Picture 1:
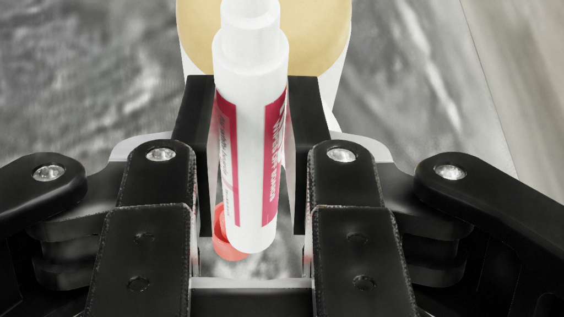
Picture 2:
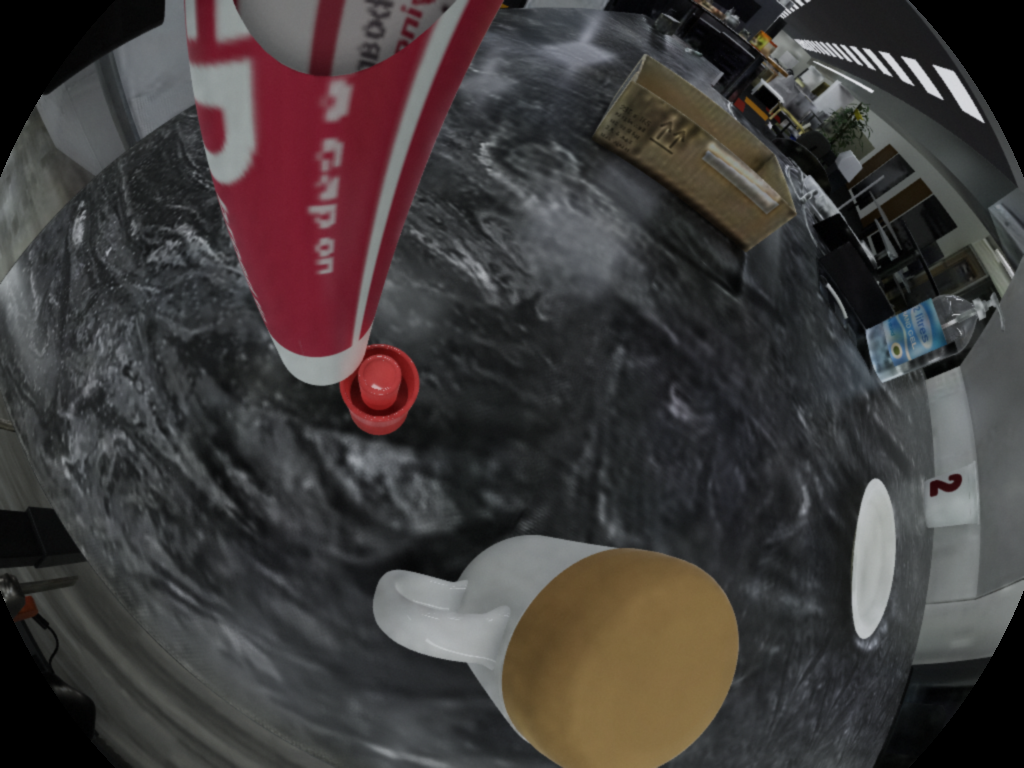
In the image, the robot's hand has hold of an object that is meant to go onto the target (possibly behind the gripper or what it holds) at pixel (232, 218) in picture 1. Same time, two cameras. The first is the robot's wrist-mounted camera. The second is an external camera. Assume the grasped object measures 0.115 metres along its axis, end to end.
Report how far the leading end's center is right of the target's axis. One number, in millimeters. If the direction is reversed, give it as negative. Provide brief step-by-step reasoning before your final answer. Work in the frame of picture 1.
Leading end at (250, 231), target at (232, 218)
Gap along the axis ≈ 12.1 mm
Pushed straight on, it lands at (250, 242)
Its miss has a component of 17.6 px right
Scale that way ≈ 2.76 px/mm
Offset = 17.6 / 2.76 = 6.4 mm
=> 6.4

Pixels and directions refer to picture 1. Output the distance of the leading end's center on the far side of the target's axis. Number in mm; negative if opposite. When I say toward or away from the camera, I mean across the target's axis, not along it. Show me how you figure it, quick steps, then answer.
Picture 1: leading end at (250, 231), target at (232, 218)
Picture 2: leading end at (322, 342), target at (379, 374)
Let g be the gap along the axis, d the offset away from picture 1's camera, and s the offset to the right in picture 1
s ≈ 6.4 mm
In picture 1 it looks -5.0 mm out along the axis: 0.34 g + 0.94 d - 0.04 s = -5.0
In picture 2 it looks 5.6 mm out along the axis: 0.33 g - 0.64 d - 0.69 s = 5.6
Solving: g = 12.1 mm, d = -9.4 mm
=> -9.4

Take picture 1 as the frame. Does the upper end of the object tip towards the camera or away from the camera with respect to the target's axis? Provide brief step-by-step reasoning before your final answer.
Leading end at (250, 231)
50 mm back along its center line: (250, 151)
If it were straight, that would be at (252, 172)
The difference has a component of 21.1 px away from the camera
At about 3.32 px/mm, that's 21.1 / 3.32 = 6.4 mm
Its upper end leans asin(6.4 / 50) = 7° that way, so its leading end points towards the camera
=> away
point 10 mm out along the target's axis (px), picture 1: (232, 208)
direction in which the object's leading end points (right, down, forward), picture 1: [-0.04, 0.54, 0.84]
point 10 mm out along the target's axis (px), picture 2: (380, 357)
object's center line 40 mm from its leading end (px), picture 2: (317, 205)
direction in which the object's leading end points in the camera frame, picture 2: [-0.43, 0.22, 0.88]
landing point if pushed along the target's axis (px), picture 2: (329, 364)

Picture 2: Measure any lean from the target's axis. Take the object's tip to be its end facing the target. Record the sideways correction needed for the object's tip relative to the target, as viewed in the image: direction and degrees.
Right, 4°

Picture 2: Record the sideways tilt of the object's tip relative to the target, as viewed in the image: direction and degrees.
Left, 4°
